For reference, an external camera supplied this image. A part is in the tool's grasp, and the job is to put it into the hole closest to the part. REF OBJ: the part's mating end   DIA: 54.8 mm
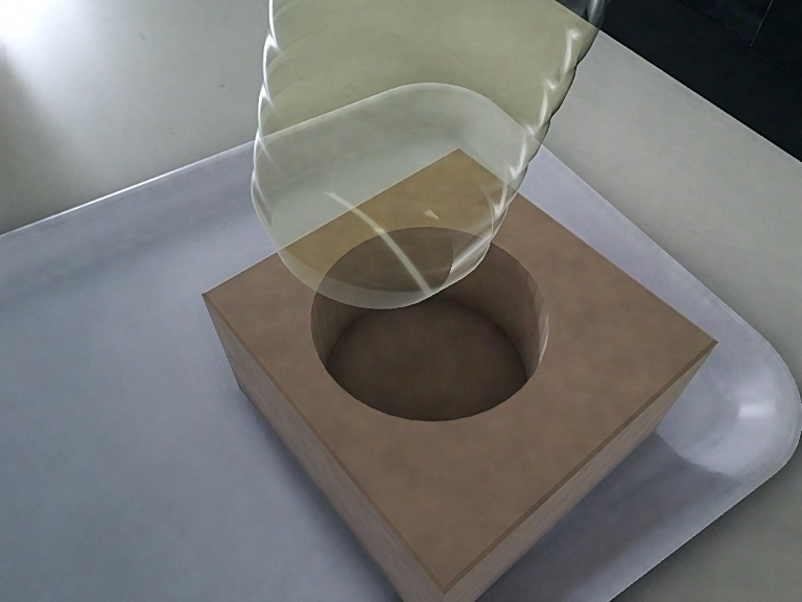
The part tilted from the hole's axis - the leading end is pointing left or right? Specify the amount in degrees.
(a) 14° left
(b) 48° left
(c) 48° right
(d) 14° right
a
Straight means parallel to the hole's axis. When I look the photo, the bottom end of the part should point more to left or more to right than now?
right
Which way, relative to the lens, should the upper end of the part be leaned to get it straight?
Toward the lens
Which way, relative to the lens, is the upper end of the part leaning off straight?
Away from the lens
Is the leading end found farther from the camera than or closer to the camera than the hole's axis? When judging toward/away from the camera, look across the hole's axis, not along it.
Farther
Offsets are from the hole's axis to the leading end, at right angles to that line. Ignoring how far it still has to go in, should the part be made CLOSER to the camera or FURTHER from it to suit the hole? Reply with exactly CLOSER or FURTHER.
CLOSER
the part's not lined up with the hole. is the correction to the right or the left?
to the right
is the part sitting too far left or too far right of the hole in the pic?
too far left
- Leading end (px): [364, 236]
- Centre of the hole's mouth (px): [429, 313]
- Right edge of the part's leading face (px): [455, 252]
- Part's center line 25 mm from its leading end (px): [389, 152]
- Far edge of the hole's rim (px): [425, 226]
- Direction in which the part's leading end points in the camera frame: [-0.25, 0.63, 0.74]
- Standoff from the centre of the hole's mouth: 10 mm
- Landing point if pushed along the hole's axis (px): [366, 263]
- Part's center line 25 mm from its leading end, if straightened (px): [359, 153]
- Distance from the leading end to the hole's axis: 22 mm
